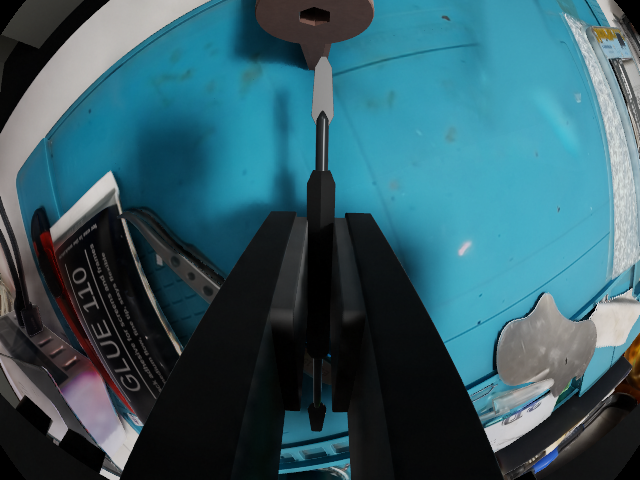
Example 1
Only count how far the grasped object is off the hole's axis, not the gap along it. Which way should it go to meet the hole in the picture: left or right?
Left
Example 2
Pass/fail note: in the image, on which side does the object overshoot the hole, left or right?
Right
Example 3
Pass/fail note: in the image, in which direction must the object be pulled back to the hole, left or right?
Left
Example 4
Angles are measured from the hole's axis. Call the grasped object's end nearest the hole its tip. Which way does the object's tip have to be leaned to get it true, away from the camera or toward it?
Away
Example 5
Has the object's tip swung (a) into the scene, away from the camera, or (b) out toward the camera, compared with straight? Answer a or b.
b
